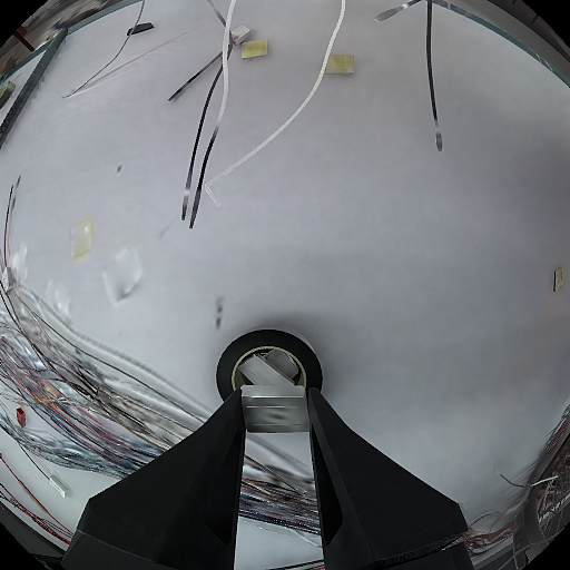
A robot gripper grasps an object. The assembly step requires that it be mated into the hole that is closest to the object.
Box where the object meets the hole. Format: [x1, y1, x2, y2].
[220, 320, 380, 480]
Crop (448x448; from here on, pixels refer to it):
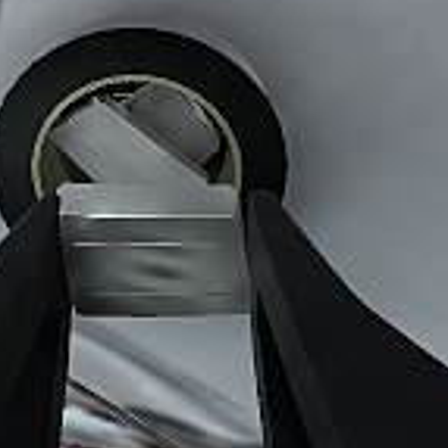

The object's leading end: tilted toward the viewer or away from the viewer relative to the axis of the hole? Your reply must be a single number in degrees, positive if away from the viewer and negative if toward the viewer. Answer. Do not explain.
-13

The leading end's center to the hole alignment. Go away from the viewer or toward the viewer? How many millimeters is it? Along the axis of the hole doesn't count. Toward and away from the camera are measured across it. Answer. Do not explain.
1 mm away

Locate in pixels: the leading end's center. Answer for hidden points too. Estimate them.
(159, 234)

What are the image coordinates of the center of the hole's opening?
(136, 175)

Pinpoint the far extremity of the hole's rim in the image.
(127, 260)

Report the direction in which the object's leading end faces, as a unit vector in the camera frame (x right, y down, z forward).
[-0.01, -0.21, 0.98]

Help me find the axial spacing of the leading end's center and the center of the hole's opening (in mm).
26

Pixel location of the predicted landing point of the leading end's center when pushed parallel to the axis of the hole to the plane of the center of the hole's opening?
(162, 174)

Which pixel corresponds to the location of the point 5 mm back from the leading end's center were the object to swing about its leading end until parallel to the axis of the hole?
(158, 248)
